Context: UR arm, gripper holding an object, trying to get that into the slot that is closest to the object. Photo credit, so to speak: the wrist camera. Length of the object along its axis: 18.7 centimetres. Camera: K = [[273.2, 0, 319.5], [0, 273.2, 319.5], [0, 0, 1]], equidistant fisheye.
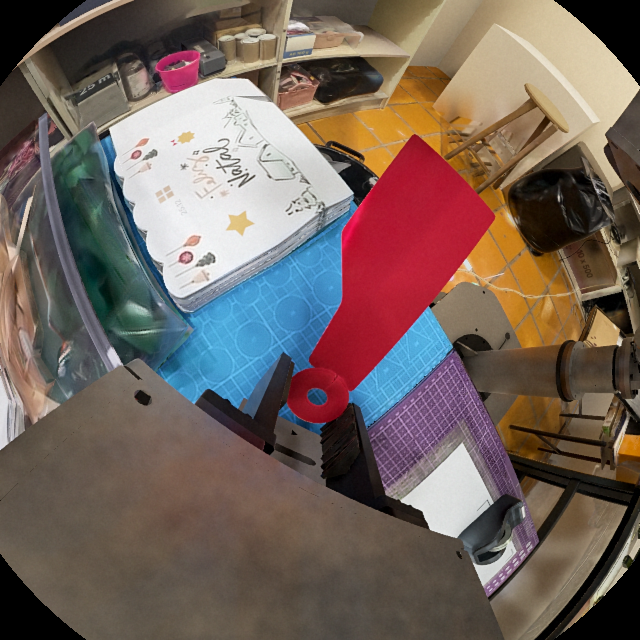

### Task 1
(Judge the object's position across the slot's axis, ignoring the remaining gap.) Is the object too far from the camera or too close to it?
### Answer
Too close to the camera, by 3.7 mm.
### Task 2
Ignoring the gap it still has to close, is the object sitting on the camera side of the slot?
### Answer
Yes
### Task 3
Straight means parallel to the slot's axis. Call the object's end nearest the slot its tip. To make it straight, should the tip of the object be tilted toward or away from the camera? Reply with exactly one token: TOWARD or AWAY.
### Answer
AWAY
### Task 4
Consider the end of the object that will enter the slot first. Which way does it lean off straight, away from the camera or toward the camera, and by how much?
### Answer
Toward the camera, 6°
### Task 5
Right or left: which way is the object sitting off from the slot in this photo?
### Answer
left
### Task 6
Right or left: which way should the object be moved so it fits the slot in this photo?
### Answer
right
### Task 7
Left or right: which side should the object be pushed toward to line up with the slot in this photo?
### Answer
right
